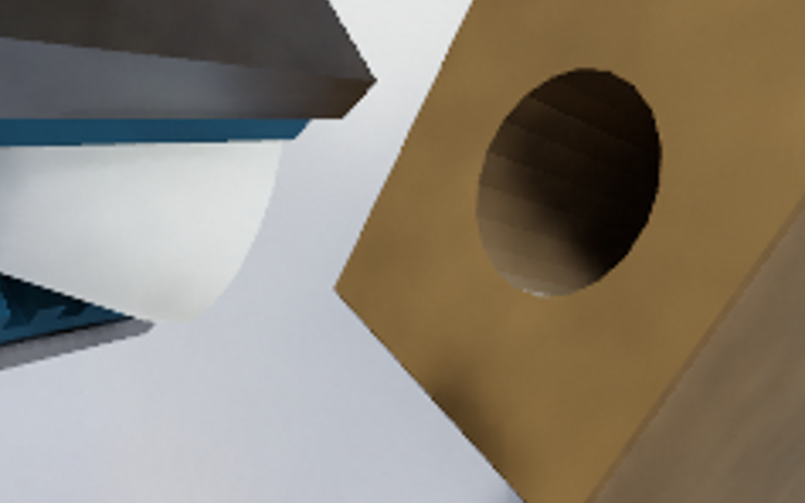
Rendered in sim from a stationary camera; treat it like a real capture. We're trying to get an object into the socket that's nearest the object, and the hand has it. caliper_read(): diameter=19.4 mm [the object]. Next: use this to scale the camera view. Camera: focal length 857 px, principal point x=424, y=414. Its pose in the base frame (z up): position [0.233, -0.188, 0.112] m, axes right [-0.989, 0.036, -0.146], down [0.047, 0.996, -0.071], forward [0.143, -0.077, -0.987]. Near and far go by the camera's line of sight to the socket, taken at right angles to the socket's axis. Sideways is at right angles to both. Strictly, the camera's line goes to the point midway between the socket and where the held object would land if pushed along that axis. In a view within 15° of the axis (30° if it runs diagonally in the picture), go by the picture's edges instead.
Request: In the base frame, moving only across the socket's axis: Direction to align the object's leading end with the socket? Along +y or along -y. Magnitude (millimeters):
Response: 6.4 mm -y
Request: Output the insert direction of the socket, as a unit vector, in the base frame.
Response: [-0.60, 0.00, -0.80]
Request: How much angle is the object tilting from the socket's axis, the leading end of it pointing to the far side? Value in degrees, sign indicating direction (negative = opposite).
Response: -8
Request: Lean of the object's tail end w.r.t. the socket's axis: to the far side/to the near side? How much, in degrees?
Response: 8° to the far side
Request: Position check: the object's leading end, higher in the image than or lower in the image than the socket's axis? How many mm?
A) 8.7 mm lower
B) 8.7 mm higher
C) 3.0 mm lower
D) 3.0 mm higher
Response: A
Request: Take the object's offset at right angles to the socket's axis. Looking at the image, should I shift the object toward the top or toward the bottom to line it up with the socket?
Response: Shift it toward the top of the image.
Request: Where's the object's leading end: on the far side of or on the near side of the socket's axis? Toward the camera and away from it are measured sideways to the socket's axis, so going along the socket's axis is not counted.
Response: Far side
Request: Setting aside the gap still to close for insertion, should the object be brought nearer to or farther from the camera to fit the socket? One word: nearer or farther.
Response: nearer
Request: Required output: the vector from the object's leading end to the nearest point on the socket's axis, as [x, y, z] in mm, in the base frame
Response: [-5.4, -6.4, 4.0]
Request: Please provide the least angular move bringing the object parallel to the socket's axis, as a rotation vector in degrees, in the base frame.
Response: [-9, -4, 7]
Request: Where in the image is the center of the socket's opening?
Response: x=560, y=184
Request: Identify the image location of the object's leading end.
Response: x=209, y=195
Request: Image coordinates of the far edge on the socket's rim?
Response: x=482, y=165
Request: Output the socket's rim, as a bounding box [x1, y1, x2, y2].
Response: [476, 68, 661, 295]
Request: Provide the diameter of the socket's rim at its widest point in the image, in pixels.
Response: 237
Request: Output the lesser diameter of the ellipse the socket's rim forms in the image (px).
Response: 175
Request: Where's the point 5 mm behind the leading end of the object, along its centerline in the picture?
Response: x=142, y=167
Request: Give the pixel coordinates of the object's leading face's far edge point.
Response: x=165, y=178
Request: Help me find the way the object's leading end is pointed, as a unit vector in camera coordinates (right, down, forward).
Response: [0.74, 0.22, 0.63]
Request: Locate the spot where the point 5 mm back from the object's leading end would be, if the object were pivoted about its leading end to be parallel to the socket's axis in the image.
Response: x=143, y=180
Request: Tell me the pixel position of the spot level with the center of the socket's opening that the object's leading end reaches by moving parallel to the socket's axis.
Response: x=507, y=266
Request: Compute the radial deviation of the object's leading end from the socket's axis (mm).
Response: 9.3
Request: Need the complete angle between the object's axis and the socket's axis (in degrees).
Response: 12
